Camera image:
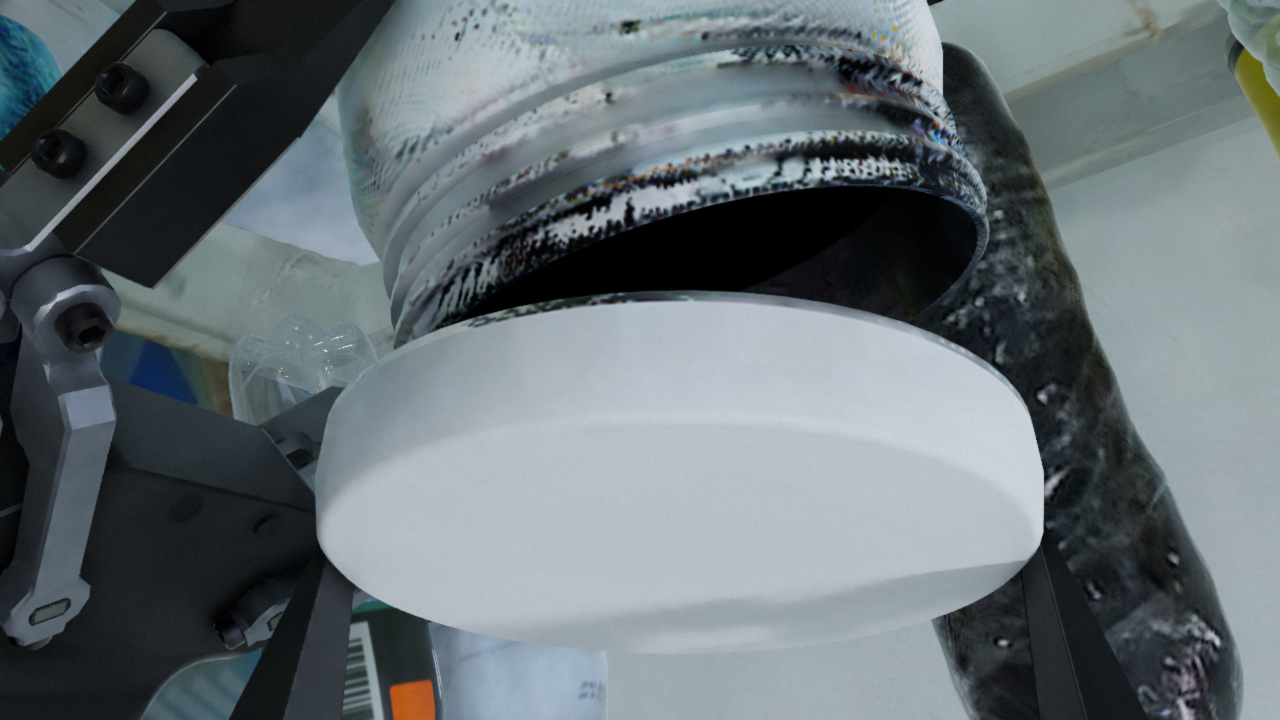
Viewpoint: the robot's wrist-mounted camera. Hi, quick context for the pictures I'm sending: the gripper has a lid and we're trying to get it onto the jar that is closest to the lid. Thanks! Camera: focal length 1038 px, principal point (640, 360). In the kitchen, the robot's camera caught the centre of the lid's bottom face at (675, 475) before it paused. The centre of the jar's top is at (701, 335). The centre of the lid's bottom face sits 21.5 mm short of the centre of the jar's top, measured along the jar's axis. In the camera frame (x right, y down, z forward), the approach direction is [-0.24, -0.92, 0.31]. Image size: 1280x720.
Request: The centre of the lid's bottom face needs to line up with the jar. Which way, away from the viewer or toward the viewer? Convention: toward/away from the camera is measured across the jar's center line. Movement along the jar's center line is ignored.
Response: away
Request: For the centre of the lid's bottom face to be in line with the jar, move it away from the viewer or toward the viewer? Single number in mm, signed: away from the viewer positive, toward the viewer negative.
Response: 12
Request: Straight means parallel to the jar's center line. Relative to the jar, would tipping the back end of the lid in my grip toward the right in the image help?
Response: Yes
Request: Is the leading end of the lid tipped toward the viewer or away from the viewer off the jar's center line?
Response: away
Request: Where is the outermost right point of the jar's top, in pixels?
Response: (987, 256)
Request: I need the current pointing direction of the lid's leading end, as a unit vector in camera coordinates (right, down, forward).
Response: [0.01, -0.87, 0.49]
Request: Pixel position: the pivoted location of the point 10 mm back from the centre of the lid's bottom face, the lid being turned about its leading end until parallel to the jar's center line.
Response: (695, 551)
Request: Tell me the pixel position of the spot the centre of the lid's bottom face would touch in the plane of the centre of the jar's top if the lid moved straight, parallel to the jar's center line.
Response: (634, 324)
